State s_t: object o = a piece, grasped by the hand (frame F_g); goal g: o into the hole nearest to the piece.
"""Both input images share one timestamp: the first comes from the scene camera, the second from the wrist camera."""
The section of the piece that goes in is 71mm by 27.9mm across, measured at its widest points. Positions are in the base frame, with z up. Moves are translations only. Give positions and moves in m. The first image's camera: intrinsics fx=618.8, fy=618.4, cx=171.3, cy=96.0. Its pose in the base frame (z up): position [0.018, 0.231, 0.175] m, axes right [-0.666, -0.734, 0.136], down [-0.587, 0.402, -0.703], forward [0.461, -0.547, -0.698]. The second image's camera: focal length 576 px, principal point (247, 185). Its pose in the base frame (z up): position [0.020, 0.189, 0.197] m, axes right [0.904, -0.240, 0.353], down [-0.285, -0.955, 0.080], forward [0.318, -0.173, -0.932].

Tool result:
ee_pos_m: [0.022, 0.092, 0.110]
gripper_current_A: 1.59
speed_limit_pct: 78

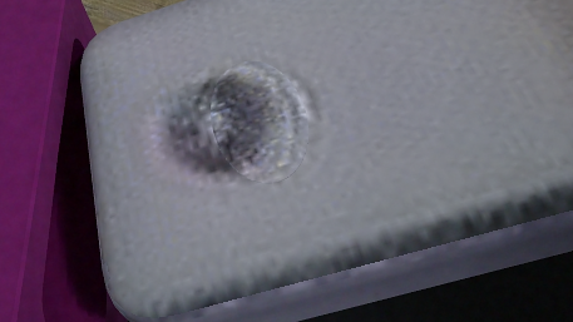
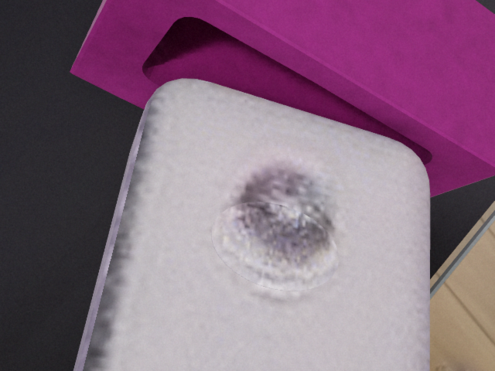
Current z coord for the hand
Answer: 0.110 m
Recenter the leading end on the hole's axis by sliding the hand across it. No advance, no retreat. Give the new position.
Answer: [0.022, 0.092, 0.110]
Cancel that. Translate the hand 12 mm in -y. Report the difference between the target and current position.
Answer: [0.000, -0.012, 0.000]
